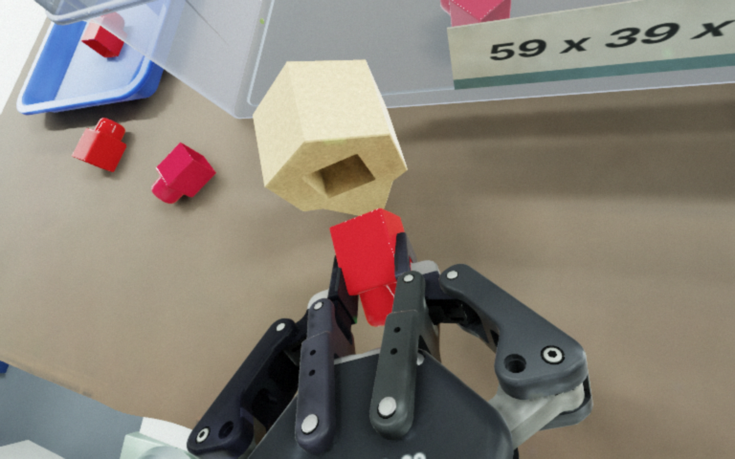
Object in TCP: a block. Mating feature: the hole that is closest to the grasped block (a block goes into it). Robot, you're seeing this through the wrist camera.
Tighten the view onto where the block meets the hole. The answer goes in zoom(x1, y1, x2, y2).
zoom(220, 80, 450, 310)
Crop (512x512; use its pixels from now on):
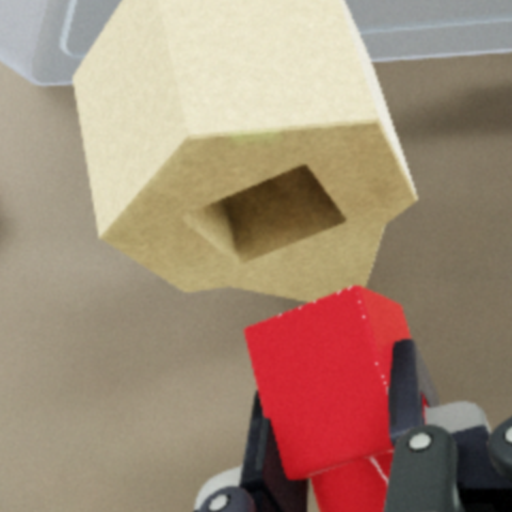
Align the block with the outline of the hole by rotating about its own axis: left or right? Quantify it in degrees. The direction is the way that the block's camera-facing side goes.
right, 8°
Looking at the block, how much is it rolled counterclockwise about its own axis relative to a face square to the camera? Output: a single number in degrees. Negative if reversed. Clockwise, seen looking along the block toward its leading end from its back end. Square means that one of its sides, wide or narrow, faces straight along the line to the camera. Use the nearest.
21
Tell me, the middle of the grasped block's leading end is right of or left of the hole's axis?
right
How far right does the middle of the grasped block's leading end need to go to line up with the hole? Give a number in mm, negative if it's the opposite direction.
-8
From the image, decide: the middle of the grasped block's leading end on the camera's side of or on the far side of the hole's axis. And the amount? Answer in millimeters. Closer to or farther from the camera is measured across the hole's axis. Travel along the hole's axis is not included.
camera's side, 1 mm
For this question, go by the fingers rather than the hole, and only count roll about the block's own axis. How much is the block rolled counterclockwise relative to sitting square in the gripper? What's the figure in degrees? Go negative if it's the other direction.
7
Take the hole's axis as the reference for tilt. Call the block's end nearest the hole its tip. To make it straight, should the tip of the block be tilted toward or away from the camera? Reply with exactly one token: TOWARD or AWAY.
AWAY
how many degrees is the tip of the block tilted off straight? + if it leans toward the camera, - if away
+7°
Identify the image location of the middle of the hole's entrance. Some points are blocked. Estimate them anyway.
x=268, y=219
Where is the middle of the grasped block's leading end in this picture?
x=325, y=316
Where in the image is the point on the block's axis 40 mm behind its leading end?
x=366, y=470
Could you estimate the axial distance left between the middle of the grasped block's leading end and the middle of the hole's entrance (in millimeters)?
32 mm
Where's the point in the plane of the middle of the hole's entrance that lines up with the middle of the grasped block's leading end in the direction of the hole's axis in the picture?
x=296, y=209
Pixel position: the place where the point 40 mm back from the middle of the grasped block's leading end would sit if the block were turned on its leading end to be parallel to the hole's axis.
x=367, y=468
